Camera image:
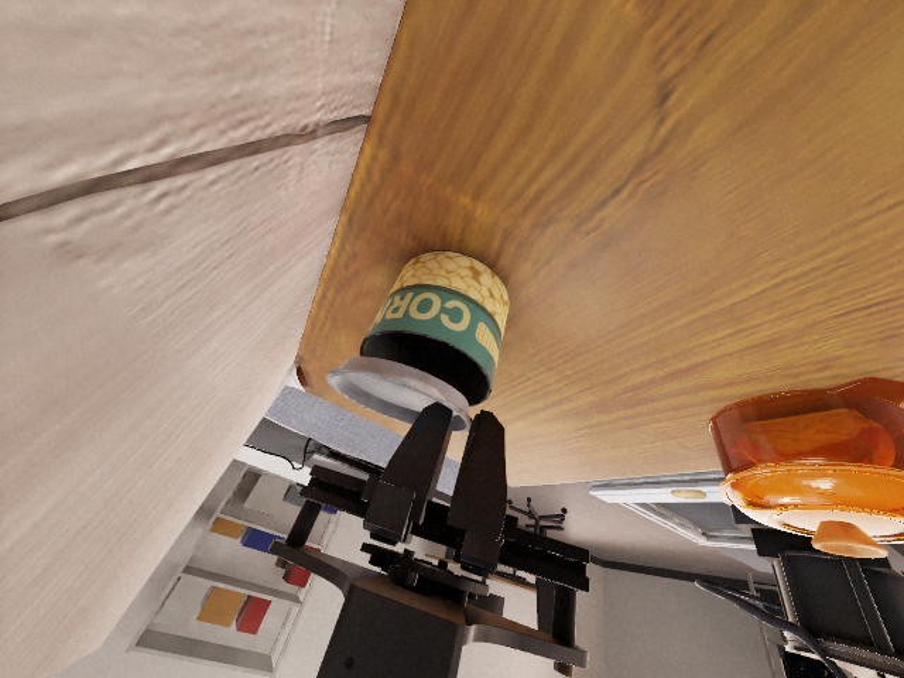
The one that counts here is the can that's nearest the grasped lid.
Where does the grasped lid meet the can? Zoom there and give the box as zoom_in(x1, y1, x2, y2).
zoom_in(270, 220, 570, 520)
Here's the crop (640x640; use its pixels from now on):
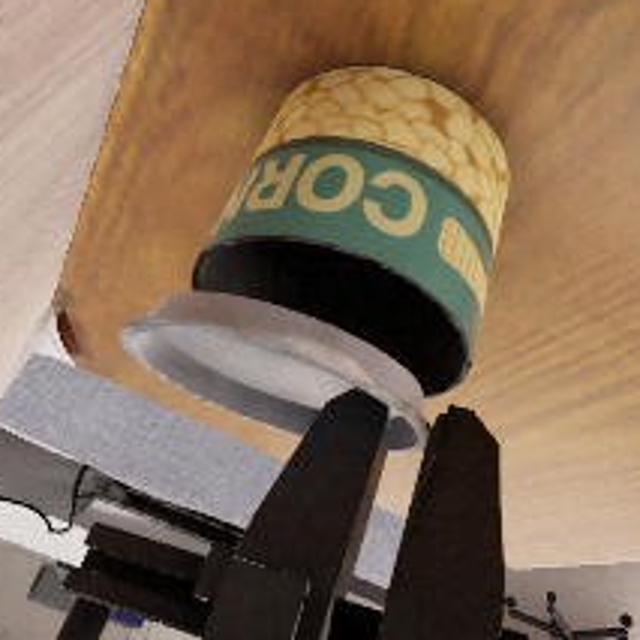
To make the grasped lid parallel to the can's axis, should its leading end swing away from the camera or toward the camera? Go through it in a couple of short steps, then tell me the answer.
Leading end at [289, 359]
10 mm back along its center line: [273, 404]
If it were straight, that would be at [273, 402]
The difference has a component of 2.8 px away from the camera
At about 1.81 px/mm, that's 2.8 / 1.81 = 1.5 mm
Its rear end leans asin(1.5 / 10) = 9° that way, so its leading end points toward the camera
Answer: Away
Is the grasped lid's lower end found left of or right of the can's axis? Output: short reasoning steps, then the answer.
Leading end at [289, 359], can at [328, 331]
Gap along the axis ≈ 10.0 mm
Pushed straight in, it lands at [305, 320]
Its miss has a component of 25.1 px left
Scale that way ≈ 4.5 px/mm
Offset = 25.1 / 4.5 = 5.6 mm
Answer: Left
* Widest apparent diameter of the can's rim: 282 px
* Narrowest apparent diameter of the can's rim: 137 px
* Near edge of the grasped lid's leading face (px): [304, 313]
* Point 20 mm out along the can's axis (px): [298, 412]
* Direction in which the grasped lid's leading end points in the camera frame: [0.28, -0.84, 0.46]
